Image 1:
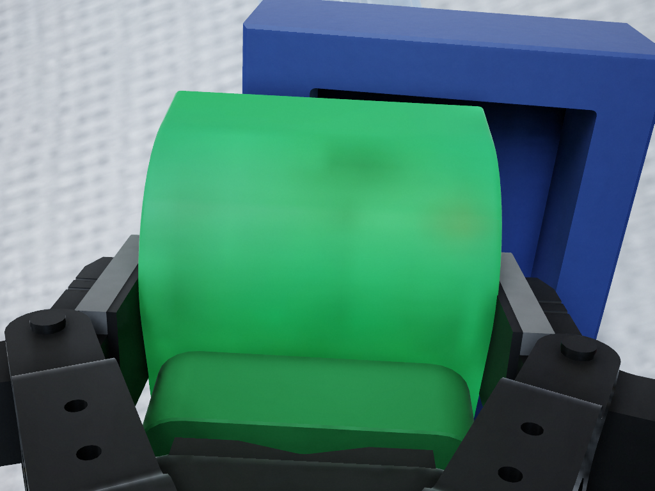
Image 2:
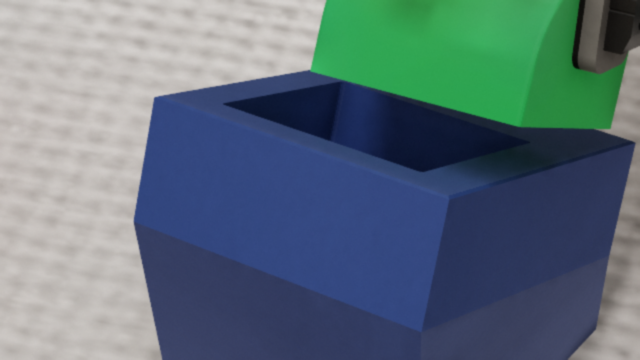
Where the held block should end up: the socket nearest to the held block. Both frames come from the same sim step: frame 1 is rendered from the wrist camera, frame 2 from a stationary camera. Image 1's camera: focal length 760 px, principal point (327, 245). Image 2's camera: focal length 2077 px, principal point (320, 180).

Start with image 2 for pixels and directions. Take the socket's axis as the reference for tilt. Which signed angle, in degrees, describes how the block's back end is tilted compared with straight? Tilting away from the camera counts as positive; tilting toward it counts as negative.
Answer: +8°
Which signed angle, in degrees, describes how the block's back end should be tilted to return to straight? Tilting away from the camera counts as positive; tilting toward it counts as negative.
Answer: -8°
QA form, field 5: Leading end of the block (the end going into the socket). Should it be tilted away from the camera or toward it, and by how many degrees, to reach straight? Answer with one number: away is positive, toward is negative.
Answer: 8°
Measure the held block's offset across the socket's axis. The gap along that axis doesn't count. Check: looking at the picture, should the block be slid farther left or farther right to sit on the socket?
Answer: Farther left
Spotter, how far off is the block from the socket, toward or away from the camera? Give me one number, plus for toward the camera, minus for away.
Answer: +16.1 mm
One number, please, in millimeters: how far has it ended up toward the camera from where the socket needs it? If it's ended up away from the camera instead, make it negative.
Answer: +16.1 mm
